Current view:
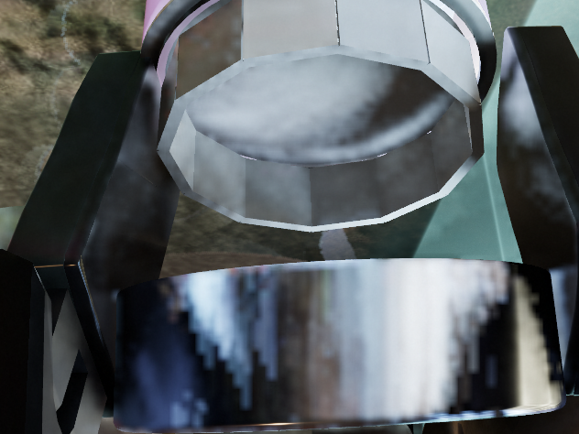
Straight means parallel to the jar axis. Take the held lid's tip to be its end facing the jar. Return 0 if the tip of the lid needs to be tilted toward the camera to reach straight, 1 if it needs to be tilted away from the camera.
1

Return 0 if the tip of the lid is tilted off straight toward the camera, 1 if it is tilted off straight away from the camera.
0
